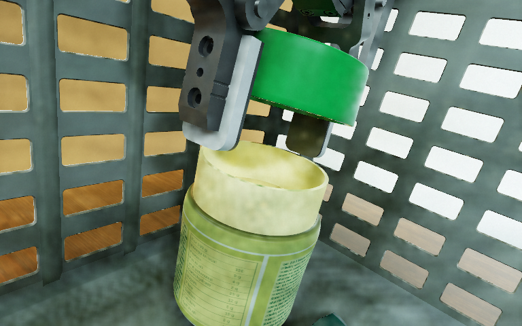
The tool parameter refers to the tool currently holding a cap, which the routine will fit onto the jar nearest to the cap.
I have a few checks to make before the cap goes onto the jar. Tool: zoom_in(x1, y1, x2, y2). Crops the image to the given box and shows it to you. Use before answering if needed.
zoom_in(140, 0, 390, 250)
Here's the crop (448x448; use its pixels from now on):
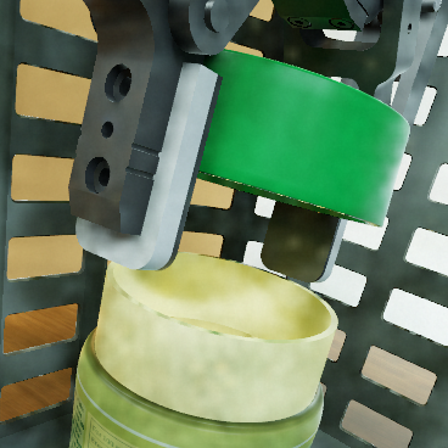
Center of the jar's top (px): [223, 289]
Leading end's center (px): [245, 189]
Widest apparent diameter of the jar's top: 237 px
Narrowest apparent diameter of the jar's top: 75 px
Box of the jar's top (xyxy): [107, 250, 339, 343]
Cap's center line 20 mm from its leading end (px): [268, 108]
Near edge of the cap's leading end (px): [246, 185]
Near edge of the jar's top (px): [213, 334]
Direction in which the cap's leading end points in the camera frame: [-0.27, 0.95, 0.17]
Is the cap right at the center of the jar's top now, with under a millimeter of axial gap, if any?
No
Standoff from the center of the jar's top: 26.6 mm
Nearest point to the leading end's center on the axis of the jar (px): [247, 190]
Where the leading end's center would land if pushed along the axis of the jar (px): [221, 288]
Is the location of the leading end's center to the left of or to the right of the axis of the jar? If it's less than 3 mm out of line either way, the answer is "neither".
neither
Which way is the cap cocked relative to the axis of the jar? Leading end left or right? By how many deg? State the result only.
Left, 2°
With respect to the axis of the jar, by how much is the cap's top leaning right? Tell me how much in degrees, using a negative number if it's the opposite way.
2
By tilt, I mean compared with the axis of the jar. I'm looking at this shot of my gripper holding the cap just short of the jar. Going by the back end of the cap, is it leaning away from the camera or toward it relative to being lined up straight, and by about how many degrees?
Away from the camera, 9°
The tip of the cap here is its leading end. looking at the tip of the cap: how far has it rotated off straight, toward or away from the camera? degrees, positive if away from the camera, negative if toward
-9°
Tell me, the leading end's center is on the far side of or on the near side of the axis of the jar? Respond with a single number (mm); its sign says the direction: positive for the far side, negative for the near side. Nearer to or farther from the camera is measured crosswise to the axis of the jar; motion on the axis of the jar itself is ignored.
0.0
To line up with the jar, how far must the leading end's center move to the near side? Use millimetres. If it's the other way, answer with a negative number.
0.0
